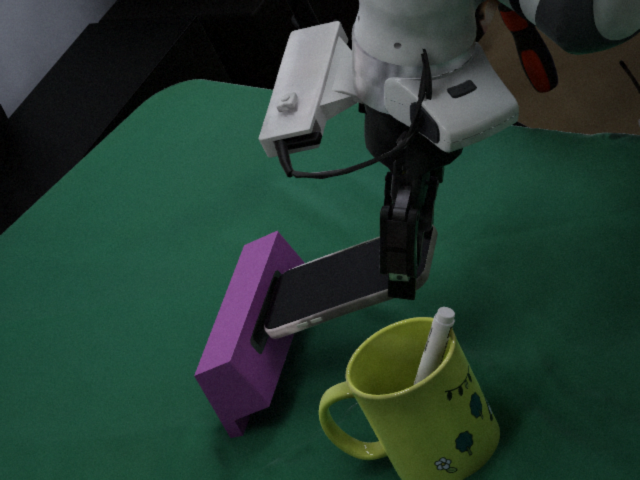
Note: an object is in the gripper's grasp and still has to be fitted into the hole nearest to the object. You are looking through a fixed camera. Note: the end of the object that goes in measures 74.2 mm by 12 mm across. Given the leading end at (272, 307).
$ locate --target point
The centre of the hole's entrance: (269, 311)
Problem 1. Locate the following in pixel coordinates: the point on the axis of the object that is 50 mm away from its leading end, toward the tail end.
(324, 289)
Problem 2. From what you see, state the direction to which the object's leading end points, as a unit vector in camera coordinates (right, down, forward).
[-0.83, 0.30, 0.47]
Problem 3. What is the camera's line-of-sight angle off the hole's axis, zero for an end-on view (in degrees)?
57 degrees
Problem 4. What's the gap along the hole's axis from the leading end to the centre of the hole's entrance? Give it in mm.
3 mm
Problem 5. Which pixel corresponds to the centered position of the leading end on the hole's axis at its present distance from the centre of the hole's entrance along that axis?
(272, 310)
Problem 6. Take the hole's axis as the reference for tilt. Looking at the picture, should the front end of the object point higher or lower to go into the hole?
lower
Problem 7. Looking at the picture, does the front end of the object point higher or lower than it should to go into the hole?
higher
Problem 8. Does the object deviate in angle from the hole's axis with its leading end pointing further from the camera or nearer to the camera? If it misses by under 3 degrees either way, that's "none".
nearer
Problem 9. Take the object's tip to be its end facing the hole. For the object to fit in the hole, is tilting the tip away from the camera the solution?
Yes
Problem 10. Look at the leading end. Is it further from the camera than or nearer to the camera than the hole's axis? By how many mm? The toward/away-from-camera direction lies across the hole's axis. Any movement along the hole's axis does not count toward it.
further, 2 mm
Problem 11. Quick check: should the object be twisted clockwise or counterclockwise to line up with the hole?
clockwise
